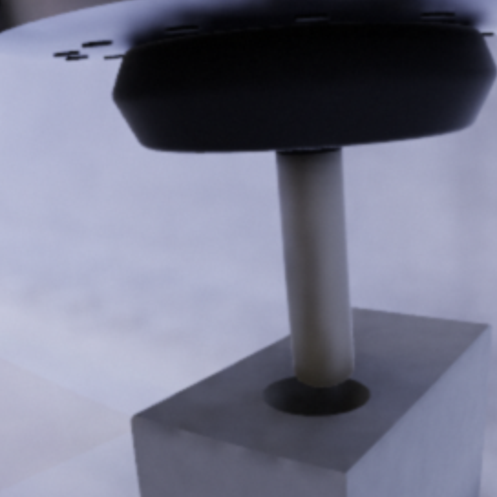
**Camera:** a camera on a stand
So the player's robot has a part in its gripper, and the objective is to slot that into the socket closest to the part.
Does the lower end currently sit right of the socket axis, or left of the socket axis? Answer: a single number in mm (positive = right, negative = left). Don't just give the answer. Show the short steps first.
Lower end at (324, 378), socket at (316, 393)
Gap along the axis ≈ 1.5 mm
Pushed straight in, it lands at (324, 388)
Its miss has a component of 8.7 px right
Scale that way ≈ 7.85 px/mm
Offset = 8.7 / 7.85 = 1.1 mm
=> 1.1
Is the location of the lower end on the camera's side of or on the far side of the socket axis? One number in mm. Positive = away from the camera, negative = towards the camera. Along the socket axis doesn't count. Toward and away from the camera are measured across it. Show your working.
Lower end at (324, 378), socket at (316, 393)
Gap along the axis ≈ 1.5 mm
Pushed straight in, it lands at (324, 388)
Its miss has a component of 5.2 px away from the camera
Scale that way ≈ 2.97 px/mm
Offset = 5.2 / 2.97 = 1.8 mm
=> 1.8
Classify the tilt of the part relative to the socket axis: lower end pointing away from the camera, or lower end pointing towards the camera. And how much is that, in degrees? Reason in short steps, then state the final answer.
If it were straight, the part would be seen about 69° from end-on
It's seen about 64° from end-on
Its top leans 69 - 64 = 5° towards the camera, so its lower end points away from the camera
=> 5° away
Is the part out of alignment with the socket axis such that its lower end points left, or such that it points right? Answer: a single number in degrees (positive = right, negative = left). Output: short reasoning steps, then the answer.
Lower end at (324, 378)
30 mm back along its center line: (308, 141)
If it were straight, that would be at (324, 139)
The difference has a component of 16.6 px left
At about 8.51 px/mm, that's 16.6 / 8.51 = 2.0 mm
Its top leans asin(2.0 / 30) = 4° that way, so its lower end points right
=> 4
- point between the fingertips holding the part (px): (295, 13)
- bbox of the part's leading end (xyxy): [294, 365, 354, 392]
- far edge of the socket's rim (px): (316, 374)
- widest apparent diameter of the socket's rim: 108 px
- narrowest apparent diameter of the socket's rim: 41 px
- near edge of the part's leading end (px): (325, 392)
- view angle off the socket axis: 67°
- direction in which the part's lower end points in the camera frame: [0.05, 0.96, 0.27]
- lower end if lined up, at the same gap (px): (316, 383)
